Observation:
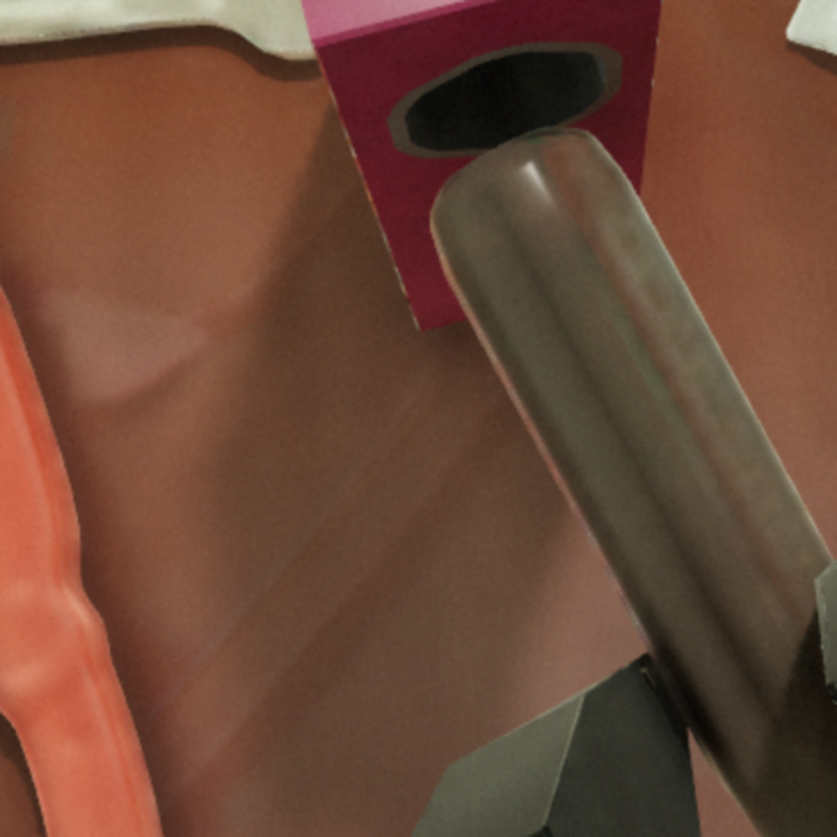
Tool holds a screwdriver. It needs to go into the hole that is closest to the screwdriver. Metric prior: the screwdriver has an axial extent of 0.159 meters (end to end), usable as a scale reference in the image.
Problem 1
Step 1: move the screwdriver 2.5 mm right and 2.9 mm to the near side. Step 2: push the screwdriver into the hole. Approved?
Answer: Not yet. That move goes the wrong way. Swing the screwdriver's rear end 12 degrees left and 15 degrees to the near side, pivoting on its leading end. Shift the screwdriver 2.5 mm right and 2.9 mm to the far side. Then push it straight in.

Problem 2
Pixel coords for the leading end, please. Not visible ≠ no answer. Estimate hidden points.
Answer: [495, 153]

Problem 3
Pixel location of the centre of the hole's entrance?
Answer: [507, 103]

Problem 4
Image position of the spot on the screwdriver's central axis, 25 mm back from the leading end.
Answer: [617, 380]

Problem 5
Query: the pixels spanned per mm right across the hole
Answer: 9.8

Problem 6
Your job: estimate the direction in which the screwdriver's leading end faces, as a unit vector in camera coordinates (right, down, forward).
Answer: [-0.48, -0.87, 0.15]

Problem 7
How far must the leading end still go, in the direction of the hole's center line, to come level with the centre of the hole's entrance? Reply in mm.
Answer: 6.1 mm

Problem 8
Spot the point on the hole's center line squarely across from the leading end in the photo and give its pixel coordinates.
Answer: [523, 156]

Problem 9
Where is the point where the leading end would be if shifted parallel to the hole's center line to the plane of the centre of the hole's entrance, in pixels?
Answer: [480, 99]

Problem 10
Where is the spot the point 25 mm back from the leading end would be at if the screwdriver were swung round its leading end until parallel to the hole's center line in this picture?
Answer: [566, 395]
